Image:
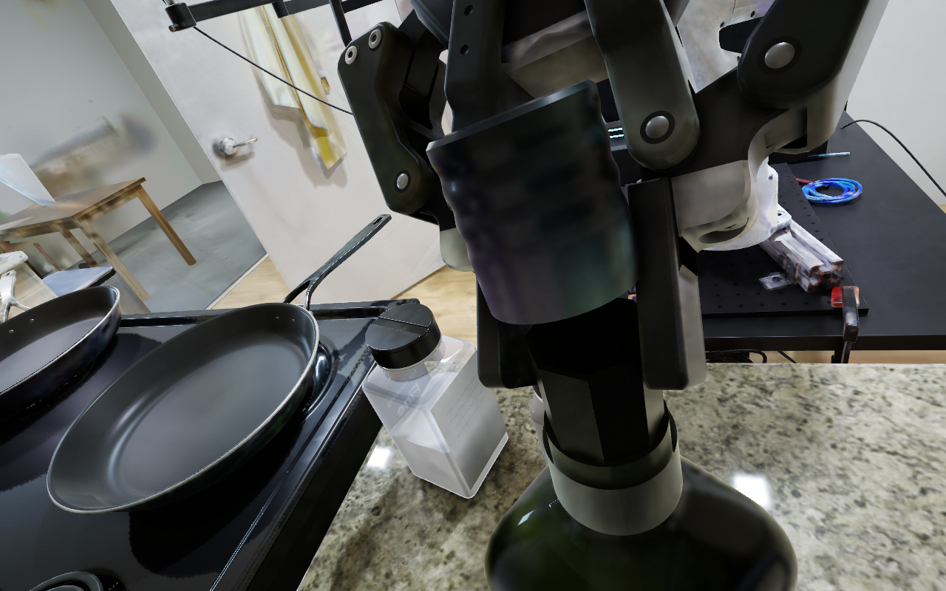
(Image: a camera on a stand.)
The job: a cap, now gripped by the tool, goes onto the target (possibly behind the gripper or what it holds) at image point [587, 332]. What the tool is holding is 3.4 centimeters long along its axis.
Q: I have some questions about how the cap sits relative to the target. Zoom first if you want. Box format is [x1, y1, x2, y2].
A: [390, 40, 760, 410]
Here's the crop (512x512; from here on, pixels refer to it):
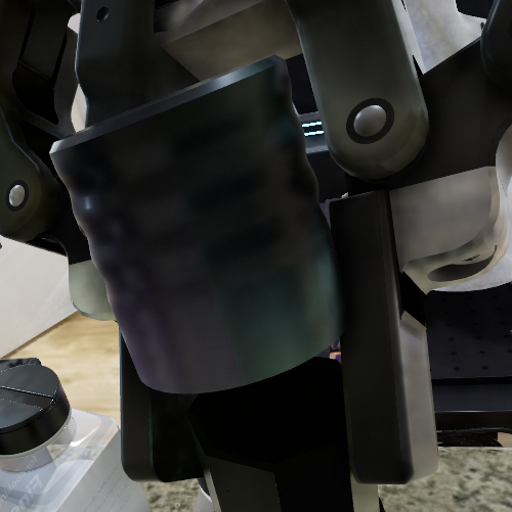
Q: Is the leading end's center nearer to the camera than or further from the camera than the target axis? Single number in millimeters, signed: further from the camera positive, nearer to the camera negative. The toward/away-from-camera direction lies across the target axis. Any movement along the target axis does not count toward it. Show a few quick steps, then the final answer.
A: Leading end at (239, 337), target at (273, 405)
Gap along the axis ≈ 9.2 mm
Pushed straight on, it lands at (250, 386)
Its miss has a component of 22.9 px further from the camera
Scale that way ≈ 4.41 px/mm
Offset = 22.9 / 4.41 = 5.2 mm
Answer: 5.2
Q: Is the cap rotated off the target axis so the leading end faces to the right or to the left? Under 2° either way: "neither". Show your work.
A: Leading end at (239, 337)
30 mm back along its center line: (171, 131)
If it were straight, that would be at (195, 134)
The difference has a component of 24.9 px to the left
At about 8.27 px/mm, that's 24.9 / 8.27 = 3.0 mm
Its top leans asin(3.0 / 30) = 6° that way, so its leading end points to the right
Answer: Right
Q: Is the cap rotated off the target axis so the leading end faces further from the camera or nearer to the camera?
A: Nearer
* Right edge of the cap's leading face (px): (349, 304)
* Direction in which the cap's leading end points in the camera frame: [0.35, 0.87, 0.33]
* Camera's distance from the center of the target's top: 9.6 cm
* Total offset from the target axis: 5.9 mm
